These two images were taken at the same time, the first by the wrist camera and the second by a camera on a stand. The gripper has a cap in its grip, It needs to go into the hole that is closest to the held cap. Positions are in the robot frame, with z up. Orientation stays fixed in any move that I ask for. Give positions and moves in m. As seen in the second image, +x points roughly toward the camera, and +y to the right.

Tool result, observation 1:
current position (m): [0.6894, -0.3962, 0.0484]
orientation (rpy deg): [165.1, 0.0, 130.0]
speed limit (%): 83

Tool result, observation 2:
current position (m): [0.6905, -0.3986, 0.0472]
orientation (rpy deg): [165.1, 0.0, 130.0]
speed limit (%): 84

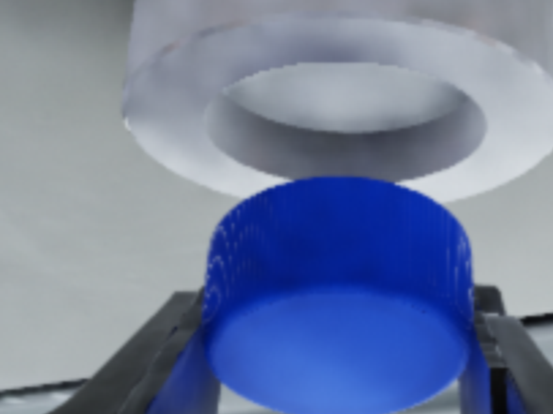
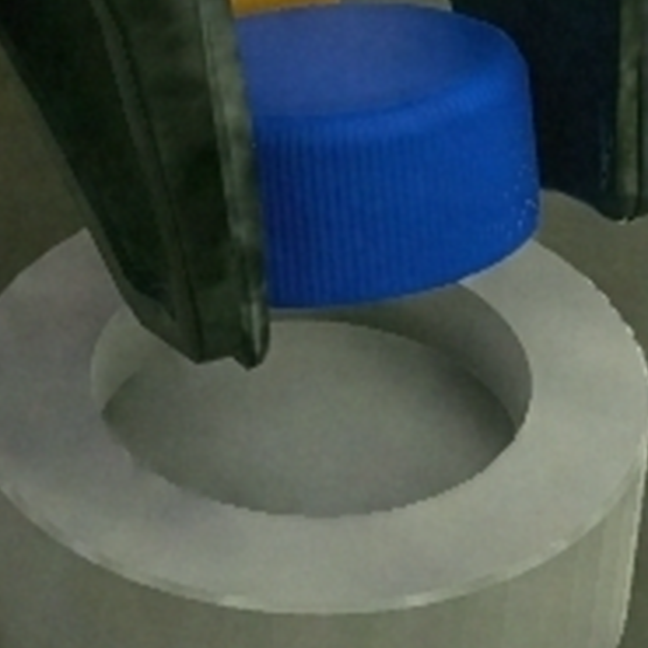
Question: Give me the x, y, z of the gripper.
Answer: [0.6905, -0.3986, 0.0472]
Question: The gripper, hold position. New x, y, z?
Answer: [0.6905, -0.3986, 0.0472]
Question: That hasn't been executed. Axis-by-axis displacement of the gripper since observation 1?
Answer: [0.0011, -0.0024, -0.0012]
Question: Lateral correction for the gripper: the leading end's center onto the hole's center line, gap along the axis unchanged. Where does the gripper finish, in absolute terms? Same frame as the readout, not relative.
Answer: [0.6884, -0.4001, 0.0472]
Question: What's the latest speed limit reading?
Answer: 84%
